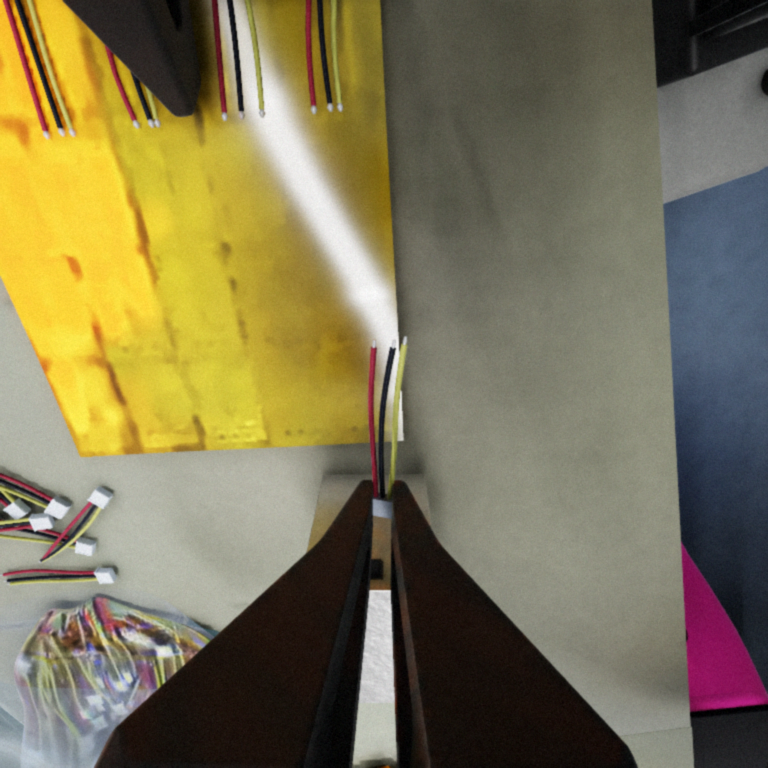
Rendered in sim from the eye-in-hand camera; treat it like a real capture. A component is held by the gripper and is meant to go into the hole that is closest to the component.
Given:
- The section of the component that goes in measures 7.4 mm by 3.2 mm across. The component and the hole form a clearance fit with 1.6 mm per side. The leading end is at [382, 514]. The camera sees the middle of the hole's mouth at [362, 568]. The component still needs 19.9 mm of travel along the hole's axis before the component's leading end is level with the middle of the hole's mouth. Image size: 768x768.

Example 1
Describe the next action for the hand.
Tilt the component's back end 5 degrees further from the camera, pivoting on its leading end. Roll it 13 degrees anticlockwise, as seen from its back end. Move the component 6.0 mm to the left. Then slide it straight in.
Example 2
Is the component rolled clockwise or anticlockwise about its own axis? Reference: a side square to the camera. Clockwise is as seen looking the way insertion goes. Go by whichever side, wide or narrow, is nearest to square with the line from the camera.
clockwise
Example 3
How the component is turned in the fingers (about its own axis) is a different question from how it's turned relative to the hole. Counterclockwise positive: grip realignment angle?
+12°
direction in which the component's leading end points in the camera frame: [-0.01, 0.87, 0.50]
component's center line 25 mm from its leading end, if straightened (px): [381, 434]
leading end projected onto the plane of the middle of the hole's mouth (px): [382, 567]
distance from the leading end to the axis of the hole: 6.0 mm
